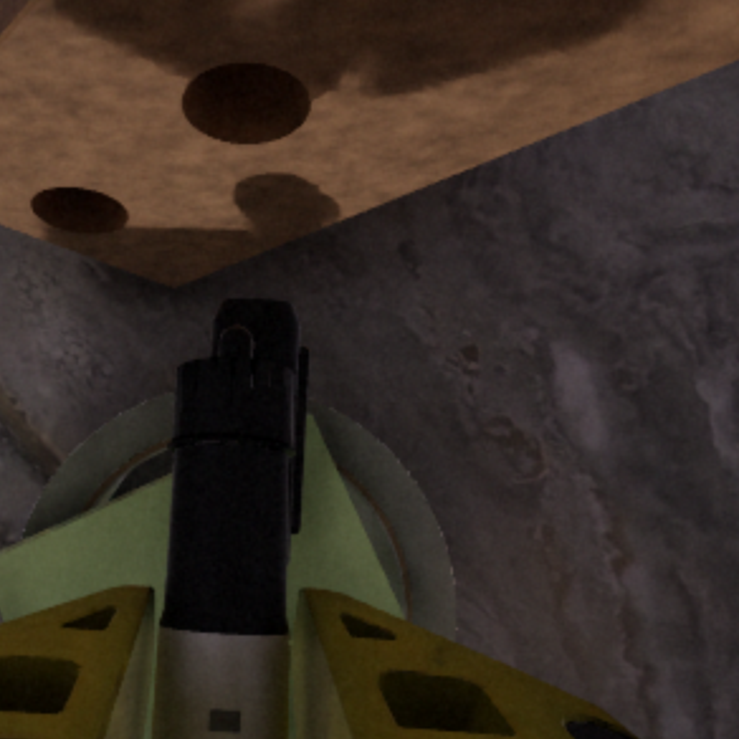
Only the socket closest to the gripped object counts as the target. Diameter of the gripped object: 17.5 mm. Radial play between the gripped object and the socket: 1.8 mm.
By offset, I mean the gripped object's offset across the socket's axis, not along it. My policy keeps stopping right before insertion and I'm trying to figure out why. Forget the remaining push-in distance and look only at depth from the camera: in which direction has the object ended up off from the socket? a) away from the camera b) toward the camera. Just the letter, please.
b
